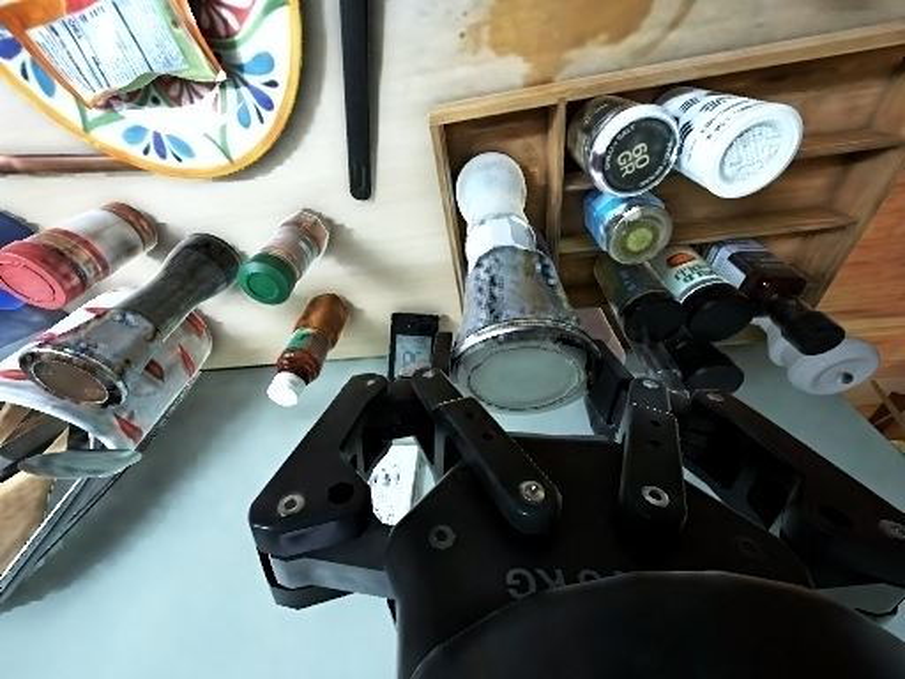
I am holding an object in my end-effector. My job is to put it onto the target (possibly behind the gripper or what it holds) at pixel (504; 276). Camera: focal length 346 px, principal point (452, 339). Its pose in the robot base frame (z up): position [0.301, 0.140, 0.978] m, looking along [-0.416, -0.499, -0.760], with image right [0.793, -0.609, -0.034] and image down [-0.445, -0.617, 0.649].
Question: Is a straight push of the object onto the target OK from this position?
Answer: Not yet. Tilt the object's tail end 2° to the right and 9° nearer to the camera, pivoting on its leading end. Shift the object 3.1 mm to the left and 3.7 mm further from the camera. Then guide it straight on.

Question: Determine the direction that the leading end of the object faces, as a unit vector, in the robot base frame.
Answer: [0.09, 0.12, -0.99]

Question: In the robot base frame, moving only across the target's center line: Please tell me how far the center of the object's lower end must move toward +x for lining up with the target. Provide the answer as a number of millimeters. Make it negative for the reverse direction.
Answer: -4.3

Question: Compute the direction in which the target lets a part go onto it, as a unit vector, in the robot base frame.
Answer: [0.00, 0.00, -1.00]

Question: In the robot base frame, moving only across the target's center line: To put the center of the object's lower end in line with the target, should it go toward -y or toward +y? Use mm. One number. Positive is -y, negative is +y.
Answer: 2.2
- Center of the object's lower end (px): (511, 285)
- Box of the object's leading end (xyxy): [467, 248, 557, 316]
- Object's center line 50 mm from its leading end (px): (520, 359)
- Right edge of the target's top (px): (540, 268)
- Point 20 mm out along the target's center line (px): (507, 294)
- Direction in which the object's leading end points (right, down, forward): [0.04, -0.76, 0.65]
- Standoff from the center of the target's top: 17.5 mm
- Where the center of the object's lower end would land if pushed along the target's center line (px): (508, 269)
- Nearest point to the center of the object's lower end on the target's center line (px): (507, 292)
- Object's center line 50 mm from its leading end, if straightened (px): (522, 347)
